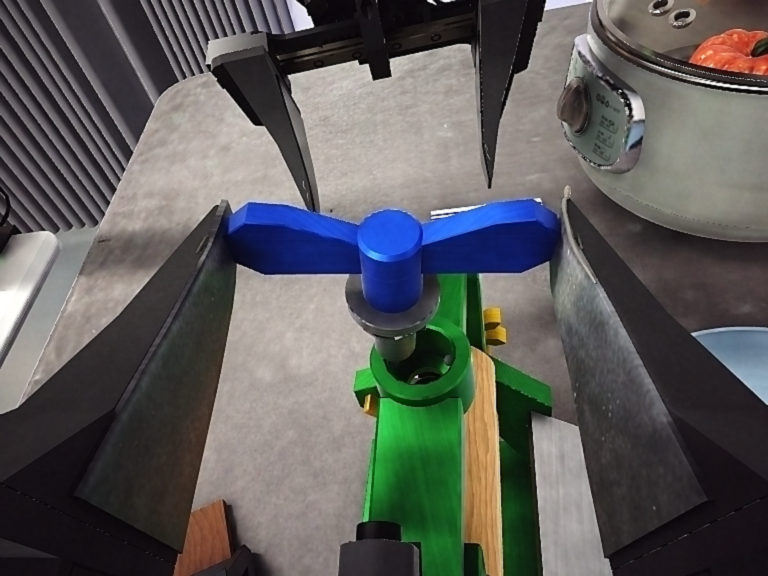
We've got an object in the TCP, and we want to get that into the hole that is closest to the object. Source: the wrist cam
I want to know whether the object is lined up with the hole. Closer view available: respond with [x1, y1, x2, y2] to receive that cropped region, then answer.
[310, 230, 500, 420]
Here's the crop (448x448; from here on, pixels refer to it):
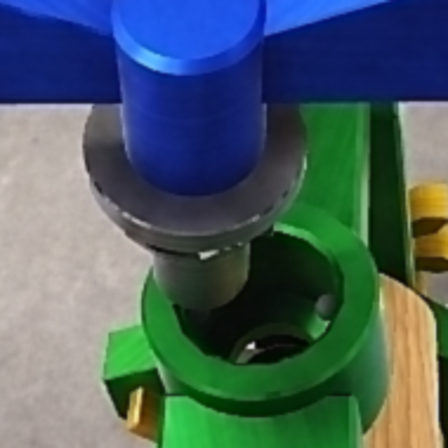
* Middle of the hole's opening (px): [257, 291]
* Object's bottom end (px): [200, 272]
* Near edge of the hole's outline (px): [276, 359]
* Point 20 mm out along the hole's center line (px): [234, 191]
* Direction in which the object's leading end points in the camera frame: [0.04, 0.56, 0.83]
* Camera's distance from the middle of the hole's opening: 16.5 cm
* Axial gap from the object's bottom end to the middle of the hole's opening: 1.3 mm
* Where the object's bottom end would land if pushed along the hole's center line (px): [202, 278]

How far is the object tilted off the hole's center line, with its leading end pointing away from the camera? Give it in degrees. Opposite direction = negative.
9

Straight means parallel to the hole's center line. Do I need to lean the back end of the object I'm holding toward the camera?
No.

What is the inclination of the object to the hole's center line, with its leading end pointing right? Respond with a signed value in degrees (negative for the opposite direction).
-7

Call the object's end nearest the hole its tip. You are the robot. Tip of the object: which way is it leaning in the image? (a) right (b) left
b

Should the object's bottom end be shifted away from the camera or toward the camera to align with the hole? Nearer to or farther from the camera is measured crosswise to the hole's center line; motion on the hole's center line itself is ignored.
Toward
